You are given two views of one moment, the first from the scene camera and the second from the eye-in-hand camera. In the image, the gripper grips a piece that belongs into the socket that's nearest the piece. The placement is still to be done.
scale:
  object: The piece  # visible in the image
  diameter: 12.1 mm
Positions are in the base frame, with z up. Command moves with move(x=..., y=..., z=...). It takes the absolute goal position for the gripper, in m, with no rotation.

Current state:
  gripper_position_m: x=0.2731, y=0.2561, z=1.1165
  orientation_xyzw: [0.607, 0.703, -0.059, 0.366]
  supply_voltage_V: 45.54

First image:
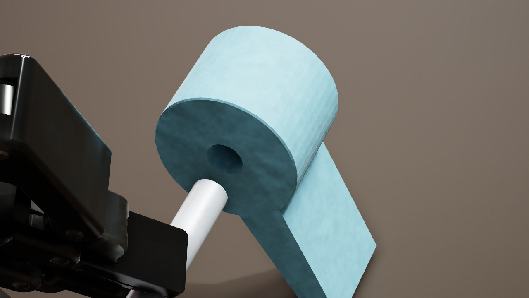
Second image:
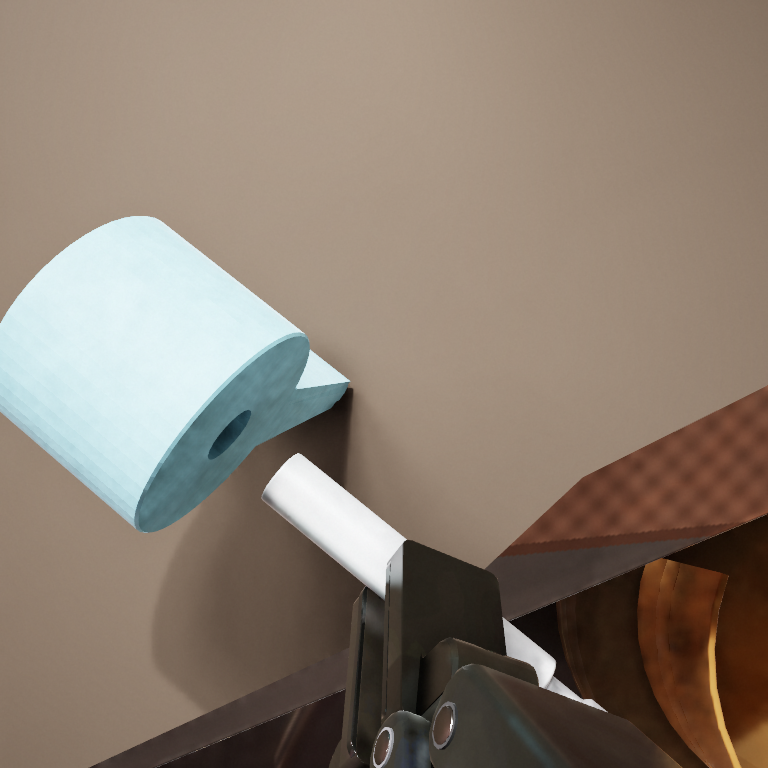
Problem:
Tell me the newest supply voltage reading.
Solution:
45.54 V
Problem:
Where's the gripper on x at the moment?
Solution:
0.2731
